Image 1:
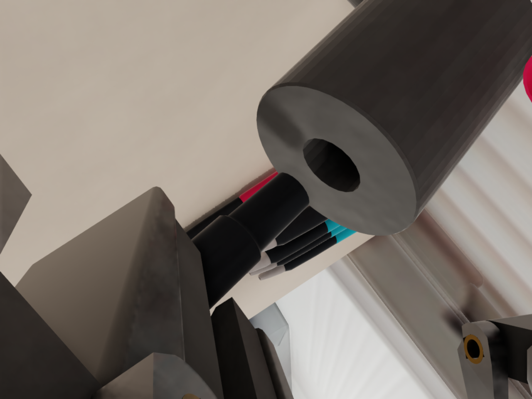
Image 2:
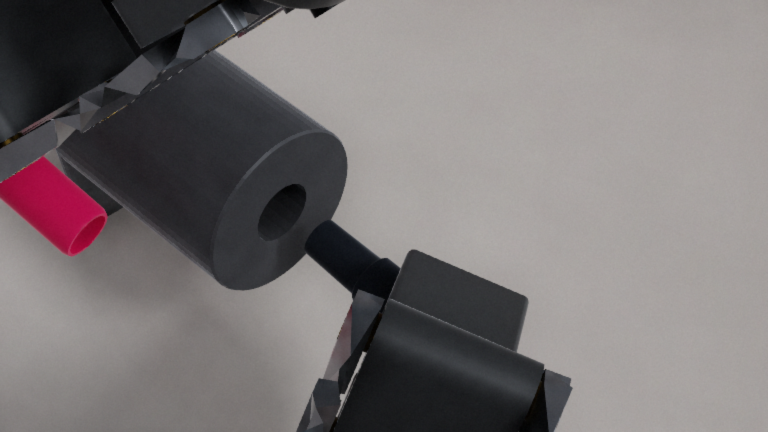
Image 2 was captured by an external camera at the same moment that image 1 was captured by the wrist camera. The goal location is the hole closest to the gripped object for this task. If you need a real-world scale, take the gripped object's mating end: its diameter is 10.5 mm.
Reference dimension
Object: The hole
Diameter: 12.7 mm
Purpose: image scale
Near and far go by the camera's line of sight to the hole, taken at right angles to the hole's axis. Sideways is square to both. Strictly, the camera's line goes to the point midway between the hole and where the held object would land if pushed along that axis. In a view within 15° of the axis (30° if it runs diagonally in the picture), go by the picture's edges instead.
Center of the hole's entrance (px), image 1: (330, 165)
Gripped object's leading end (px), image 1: (292, 190)
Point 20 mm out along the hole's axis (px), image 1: (263, 240)
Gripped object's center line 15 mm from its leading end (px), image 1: (234, 242)
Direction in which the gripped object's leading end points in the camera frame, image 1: [0.68, -0.60, 0.43]
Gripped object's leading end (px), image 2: (319, 237)
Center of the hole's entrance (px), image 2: (282, 212)
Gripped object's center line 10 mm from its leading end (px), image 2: (356, 267)
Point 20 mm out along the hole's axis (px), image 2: (356, 268)
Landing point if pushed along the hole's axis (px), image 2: (289, 214)
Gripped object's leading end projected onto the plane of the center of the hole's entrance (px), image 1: (318, 161)
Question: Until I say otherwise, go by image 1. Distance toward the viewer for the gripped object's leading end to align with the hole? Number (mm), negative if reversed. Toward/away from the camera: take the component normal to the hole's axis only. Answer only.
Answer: 1.8
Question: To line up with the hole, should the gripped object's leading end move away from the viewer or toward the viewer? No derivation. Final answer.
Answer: Toward
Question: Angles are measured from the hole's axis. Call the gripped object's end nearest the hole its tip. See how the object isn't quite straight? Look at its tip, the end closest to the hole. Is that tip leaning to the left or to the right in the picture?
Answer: Right
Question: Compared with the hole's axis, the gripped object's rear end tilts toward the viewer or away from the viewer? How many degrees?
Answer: 0.4° toward
